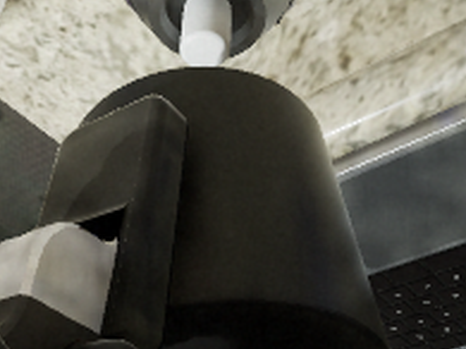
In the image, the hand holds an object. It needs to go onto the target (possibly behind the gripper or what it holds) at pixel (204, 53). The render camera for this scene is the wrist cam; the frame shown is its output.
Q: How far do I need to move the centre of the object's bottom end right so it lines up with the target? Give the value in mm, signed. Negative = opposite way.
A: 0.3
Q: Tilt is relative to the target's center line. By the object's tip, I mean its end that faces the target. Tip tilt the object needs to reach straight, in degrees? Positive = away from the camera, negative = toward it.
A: -5°
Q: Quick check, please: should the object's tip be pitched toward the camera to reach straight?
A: Yes
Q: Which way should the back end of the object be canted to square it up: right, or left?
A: It should be canted left.
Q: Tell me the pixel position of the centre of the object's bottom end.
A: (196, 167)
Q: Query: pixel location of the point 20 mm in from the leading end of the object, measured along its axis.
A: (204, 249)
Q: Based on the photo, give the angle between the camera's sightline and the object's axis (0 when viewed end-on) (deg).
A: 46
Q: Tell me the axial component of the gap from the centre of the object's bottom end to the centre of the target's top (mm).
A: 34.5
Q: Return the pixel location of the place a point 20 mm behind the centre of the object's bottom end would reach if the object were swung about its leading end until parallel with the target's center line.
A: (191, 255)
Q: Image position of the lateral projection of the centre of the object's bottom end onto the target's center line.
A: (198, 166)
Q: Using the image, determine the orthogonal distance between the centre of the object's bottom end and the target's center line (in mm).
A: 0.4
